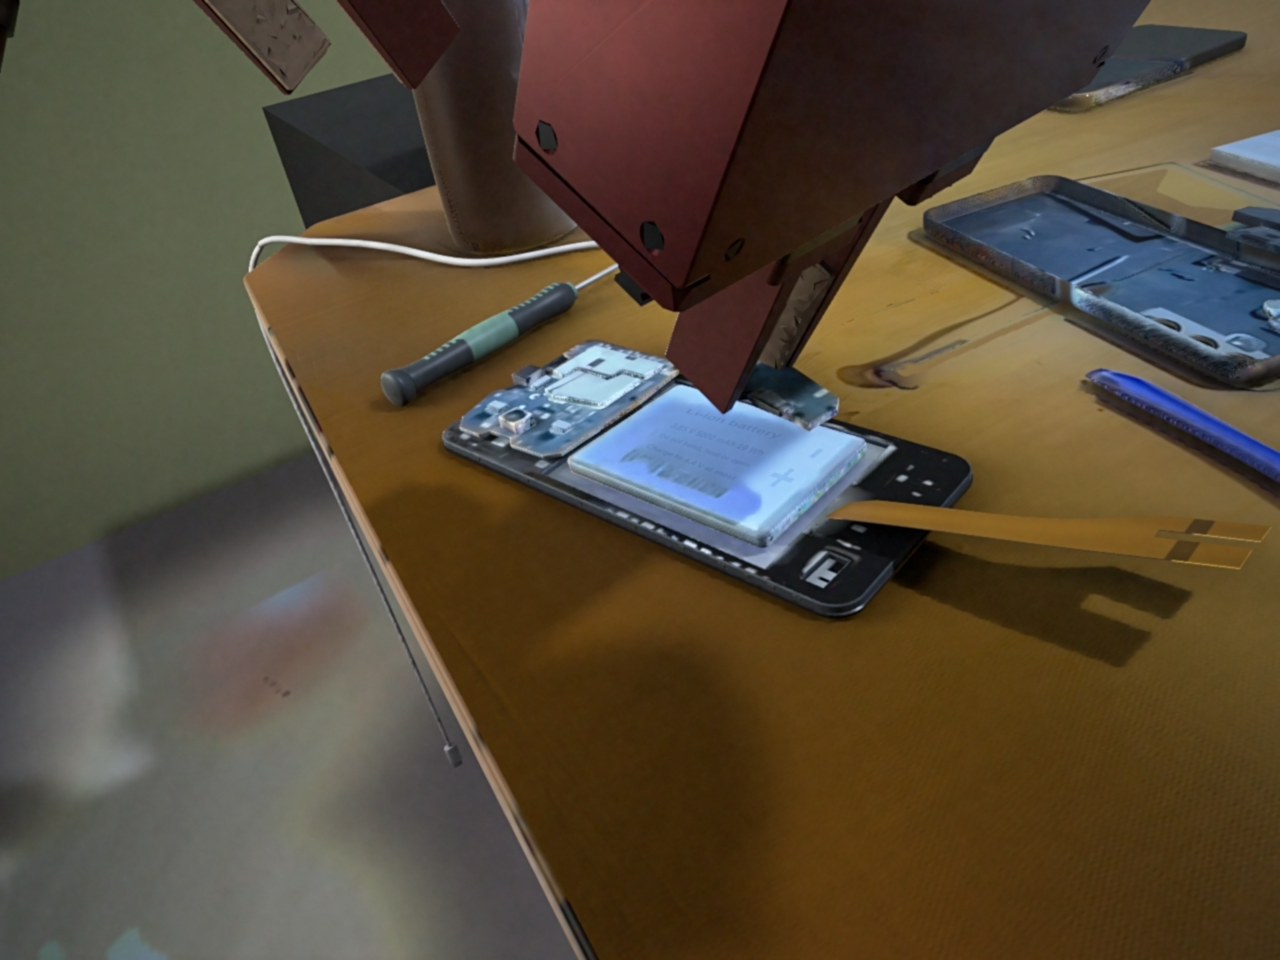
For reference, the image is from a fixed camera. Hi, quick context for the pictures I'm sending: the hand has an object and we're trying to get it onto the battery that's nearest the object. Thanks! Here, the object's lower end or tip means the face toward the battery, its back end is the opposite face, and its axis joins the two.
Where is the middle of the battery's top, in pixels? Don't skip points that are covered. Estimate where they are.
(712, 448)
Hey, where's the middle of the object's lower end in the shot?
(761, 387)
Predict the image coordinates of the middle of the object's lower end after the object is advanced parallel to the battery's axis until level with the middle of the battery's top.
(767, 475)
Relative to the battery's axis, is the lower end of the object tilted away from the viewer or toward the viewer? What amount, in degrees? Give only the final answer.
away, 1°
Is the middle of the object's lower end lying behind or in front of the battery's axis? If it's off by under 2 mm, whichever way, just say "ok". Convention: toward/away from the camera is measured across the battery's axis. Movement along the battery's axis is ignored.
in front
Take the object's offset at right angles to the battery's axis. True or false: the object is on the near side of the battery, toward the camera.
True
